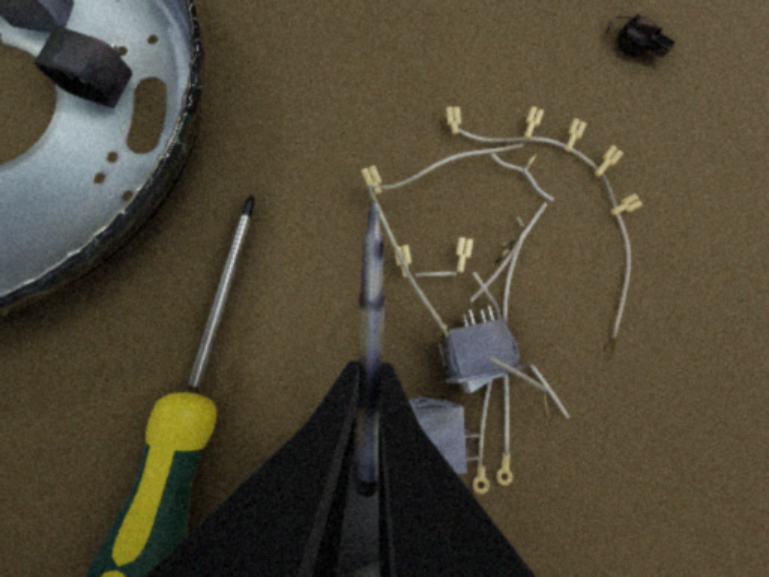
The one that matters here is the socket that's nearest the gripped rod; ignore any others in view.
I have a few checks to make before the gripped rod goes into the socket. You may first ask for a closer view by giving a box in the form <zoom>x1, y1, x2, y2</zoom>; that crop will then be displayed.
<zoom>280, 380, 440, 540</zoom>
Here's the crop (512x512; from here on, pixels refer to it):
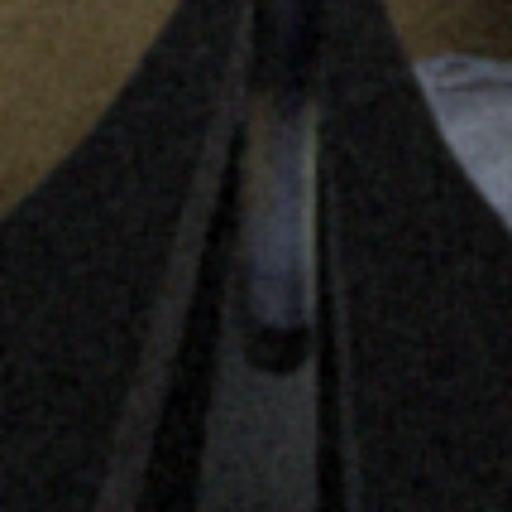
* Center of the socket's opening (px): (275, 339)
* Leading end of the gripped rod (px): (282, 303)
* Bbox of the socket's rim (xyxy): [237, 305, 313, 375]
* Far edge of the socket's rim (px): (281, 305)
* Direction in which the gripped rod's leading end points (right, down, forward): [-0.03, 0.91, 0.41]
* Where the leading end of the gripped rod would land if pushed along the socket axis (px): (280, 316)

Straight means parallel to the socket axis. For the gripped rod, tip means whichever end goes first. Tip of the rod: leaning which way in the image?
Right

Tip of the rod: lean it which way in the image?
Left

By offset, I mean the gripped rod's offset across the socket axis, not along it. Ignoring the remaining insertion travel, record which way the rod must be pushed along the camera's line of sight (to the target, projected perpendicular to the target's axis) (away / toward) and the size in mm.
Toward, 3 mm

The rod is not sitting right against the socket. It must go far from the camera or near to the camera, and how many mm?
Near to the camera, by 3 mm.
